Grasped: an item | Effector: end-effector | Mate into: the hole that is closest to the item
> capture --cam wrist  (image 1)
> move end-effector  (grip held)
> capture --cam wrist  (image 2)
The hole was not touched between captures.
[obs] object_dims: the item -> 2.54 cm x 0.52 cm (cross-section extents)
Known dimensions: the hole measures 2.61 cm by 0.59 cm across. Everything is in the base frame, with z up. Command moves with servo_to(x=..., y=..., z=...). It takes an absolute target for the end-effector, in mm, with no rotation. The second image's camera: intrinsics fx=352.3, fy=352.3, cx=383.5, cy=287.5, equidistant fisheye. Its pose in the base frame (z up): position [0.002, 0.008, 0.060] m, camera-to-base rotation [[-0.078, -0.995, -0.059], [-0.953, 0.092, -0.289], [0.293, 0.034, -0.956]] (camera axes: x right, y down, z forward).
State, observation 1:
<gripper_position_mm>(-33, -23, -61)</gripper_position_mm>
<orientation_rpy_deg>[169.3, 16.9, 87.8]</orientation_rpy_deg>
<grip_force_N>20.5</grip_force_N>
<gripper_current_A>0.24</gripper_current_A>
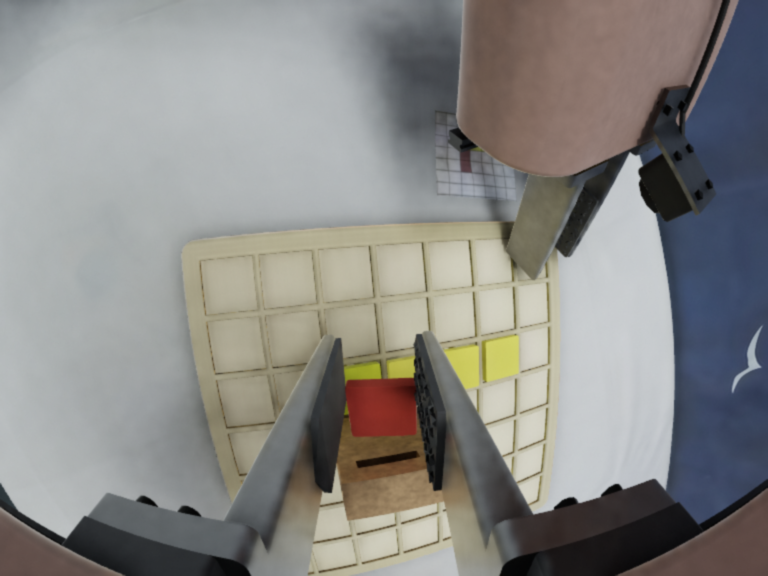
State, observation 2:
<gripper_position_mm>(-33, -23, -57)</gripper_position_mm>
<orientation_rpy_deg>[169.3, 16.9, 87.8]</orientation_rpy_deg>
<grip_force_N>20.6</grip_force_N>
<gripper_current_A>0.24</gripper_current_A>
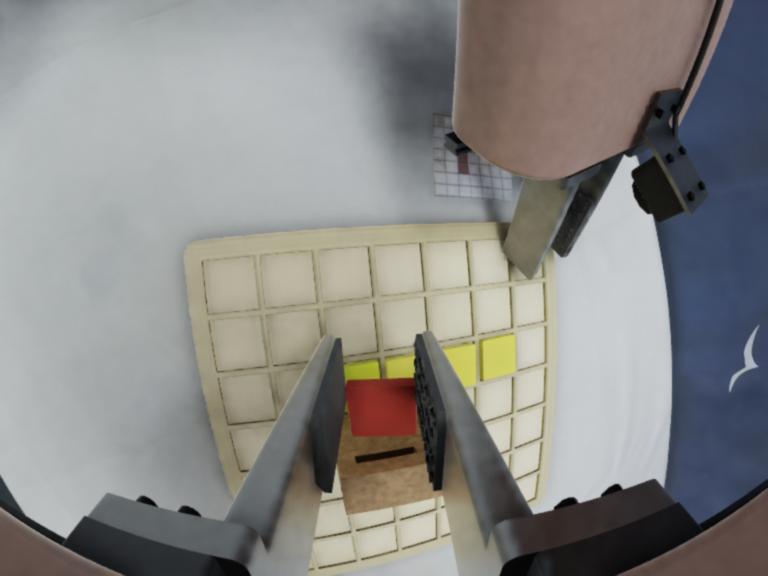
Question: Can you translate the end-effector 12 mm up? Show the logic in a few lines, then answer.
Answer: Now at (-33, -23, -57)
Move by (0, 0, 12)
x: -33 + 0 = -33
y: -23 + 0 = -23
z: -57 + 12 = -45
Final answer: servo_to(x=-33, y=-23, z=-45)
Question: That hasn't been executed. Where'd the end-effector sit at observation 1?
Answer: (-33, -23, -61)
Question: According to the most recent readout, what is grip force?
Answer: 20.6 N
